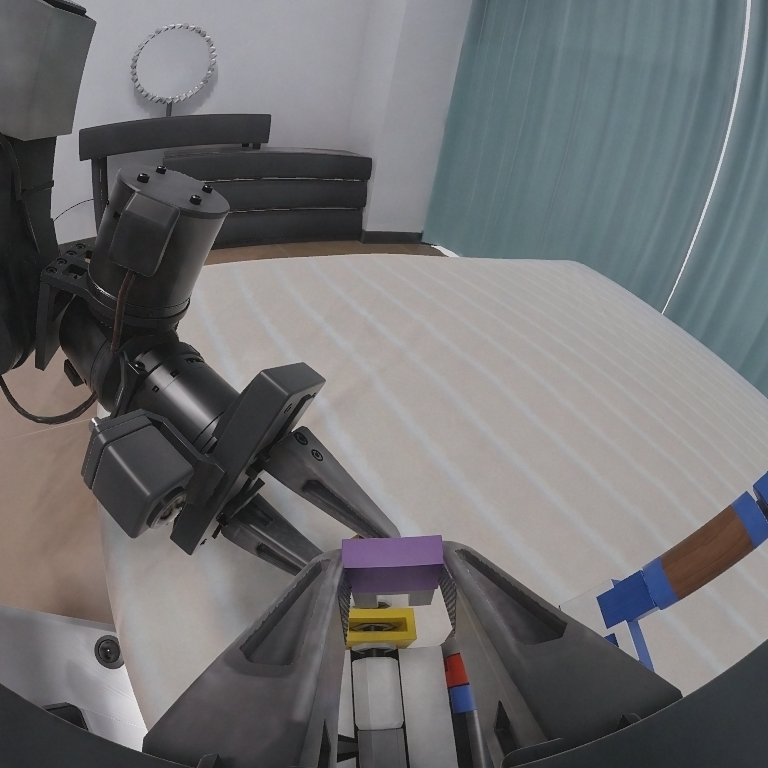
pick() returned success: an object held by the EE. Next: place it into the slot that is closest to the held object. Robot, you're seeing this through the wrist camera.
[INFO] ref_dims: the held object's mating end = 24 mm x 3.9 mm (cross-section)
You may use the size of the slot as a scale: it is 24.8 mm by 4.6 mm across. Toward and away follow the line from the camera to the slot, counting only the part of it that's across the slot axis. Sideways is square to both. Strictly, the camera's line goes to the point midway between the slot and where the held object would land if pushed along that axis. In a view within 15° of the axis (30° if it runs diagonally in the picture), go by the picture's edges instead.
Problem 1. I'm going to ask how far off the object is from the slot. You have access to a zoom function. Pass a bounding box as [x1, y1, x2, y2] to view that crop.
[290, 500, 480, 690]
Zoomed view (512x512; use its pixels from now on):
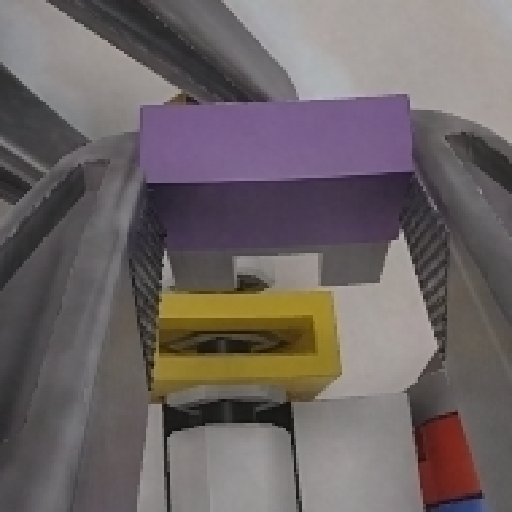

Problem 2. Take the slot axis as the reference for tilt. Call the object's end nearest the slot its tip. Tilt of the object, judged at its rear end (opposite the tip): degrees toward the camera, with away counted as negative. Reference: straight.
6.7°

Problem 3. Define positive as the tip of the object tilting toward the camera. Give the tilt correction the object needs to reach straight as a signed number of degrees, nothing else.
6.7

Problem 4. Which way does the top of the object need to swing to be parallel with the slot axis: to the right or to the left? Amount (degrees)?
Right, 9.2°

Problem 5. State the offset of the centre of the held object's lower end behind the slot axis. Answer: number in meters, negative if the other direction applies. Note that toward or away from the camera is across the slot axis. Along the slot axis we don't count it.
-0.0034

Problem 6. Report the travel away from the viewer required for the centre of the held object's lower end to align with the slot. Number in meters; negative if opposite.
+0.0034

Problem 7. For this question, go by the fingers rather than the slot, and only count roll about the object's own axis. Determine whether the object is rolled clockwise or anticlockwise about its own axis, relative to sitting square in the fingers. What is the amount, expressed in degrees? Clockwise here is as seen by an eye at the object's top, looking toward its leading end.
Clockwise, 1.6°

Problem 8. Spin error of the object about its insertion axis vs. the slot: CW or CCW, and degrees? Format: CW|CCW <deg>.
CW 2.3

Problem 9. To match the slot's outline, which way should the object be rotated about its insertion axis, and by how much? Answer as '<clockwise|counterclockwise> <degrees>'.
counterclockwise 2.3
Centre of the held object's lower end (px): [278, 282]
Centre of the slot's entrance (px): [237, 337]
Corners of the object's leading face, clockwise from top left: [185, 274], [369, 266], [371, 286], [185, 294]
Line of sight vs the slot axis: 17.8°
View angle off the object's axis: 17.4°
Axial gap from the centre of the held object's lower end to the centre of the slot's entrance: 0.0386 m
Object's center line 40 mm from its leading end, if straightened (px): [363, 144]
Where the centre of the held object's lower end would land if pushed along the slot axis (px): [229, 355]
